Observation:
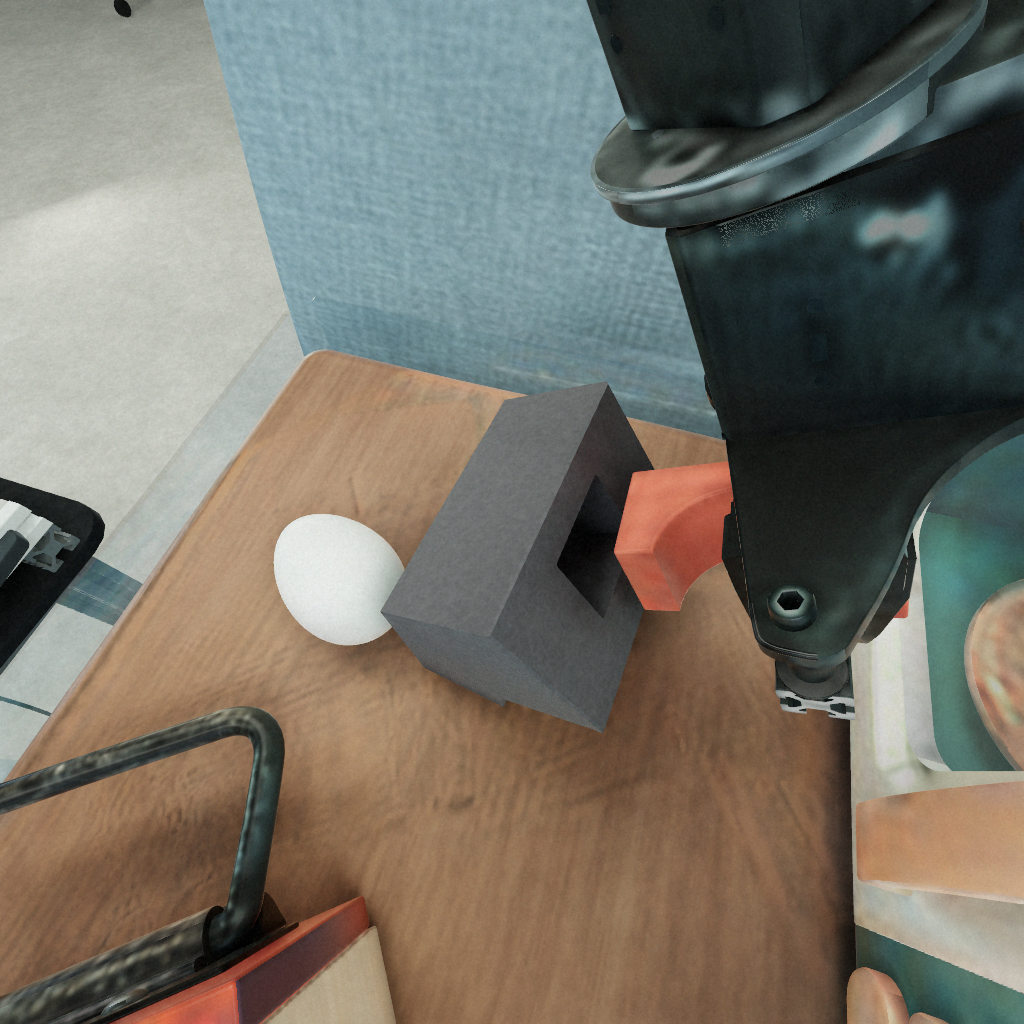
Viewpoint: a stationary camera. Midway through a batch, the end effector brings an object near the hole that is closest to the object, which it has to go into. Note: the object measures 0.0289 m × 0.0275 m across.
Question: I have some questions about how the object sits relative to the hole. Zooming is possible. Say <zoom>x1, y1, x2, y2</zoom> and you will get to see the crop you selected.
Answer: <zoom>520, 420, 790, 690</zoom>
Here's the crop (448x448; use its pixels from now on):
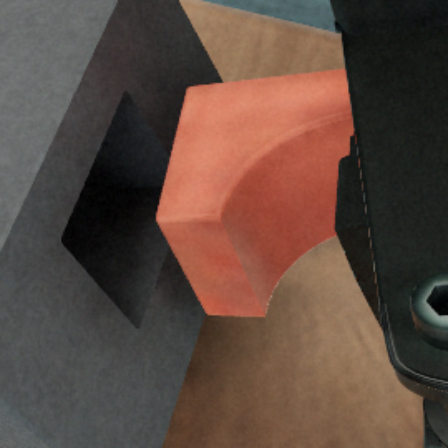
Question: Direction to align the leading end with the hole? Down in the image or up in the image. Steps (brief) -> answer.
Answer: Leading end at (195, 200), hole at (132, 211)
Gap along the axis ≈ 6.7 mm
Pushed straight in, it lands at (161, 199)
Its miss has a component of 14.1 px up in the image
Scale that way ≈ 5.81 px/mm
Offset = 14.1 / 5.81 = 2.4 mm
Answer: down
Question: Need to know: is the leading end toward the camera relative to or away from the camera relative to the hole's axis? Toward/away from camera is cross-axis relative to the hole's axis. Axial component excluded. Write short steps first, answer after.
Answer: Leading end at (195, 200), hole at (132, 211)
Gap along the axis ≈ 6.7 mm
Pushed straight in, it lands at (161, 199)
Its miss has a component of 28.5 px away from the camera
Scale that way ≈ 3.01 px/mm
Offset = 28.5 / 3.01 = 9.5 mm
Answer: away
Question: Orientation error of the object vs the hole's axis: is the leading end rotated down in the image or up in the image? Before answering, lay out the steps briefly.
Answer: Leading end at (195, 200)
20 mm back along its center line: (318, 195)
If it were straight, that would be at (313, 206)
The difference has a component of 11.5 px up in the image
At about 6.37 px/mm, that's 11.5 / 6.37 = 1.8 mm
Its tail end leans asin(1.8 / 20) = 5° that way, so its leading end points down in the image
Answer: down
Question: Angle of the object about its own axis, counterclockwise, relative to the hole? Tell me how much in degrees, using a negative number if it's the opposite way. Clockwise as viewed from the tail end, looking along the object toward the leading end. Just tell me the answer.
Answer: -4
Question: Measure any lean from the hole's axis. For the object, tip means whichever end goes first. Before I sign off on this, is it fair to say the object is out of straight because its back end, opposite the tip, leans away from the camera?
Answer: Yes
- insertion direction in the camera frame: [-0.75, -0.01, 0.66]
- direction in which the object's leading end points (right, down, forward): [-0.84, 0.07, 0.54]
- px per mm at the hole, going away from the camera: 3.2
